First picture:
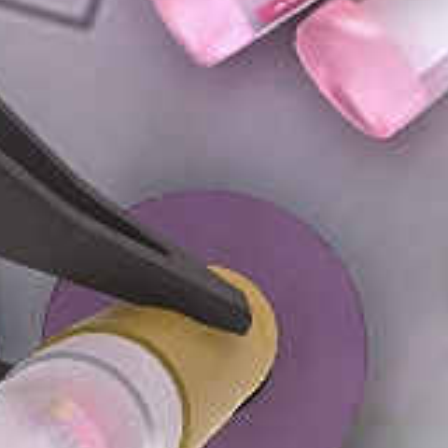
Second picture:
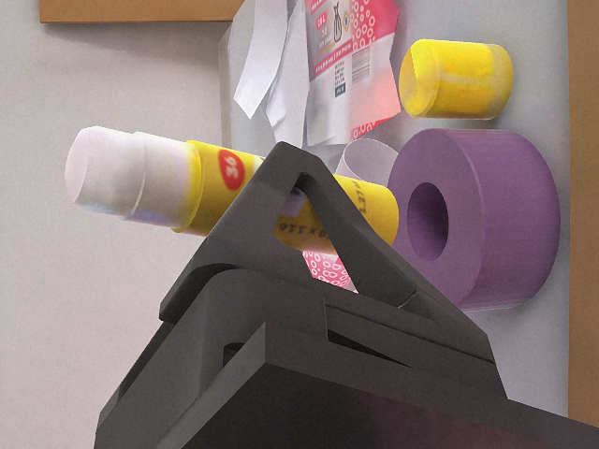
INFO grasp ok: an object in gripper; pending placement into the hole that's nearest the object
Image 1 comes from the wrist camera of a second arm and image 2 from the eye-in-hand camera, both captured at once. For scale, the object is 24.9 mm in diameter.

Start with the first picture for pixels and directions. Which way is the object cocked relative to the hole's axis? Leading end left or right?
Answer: right
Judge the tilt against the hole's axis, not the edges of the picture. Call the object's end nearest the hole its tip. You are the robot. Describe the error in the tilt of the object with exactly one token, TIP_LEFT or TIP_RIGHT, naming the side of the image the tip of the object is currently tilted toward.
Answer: TIP_RIGHT
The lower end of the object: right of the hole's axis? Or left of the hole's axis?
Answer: right
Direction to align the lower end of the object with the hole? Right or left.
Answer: left
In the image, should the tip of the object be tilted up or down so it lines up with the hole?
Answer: down
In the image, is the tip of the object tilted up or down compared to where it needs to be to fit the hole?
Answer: up
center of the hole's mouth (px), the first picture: [203, 348]
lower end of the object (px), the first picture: [208, 334]
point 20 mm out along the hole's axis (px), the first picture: [196, 336]
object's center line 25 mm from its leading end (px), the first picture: [175, 359]
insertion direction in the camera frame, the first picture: [0.03, 0.19, 0.98]
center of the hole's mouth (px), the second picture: [426, 221]
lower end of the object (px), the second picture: [373, 222]
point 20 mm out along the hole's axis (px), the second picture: [372, 224]
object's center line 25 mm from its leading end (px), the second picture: [312, 210]
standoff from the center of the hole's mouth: 18.5 mm
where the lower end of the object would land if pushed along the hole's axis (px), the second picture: [423, 220]
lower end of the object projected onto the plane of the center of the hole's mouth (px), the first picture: [214, 346]
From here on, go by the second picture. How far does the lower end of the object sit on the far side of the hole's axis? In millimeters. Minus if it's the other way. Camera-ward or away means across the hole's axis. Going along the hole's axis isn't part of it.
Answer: 2.1
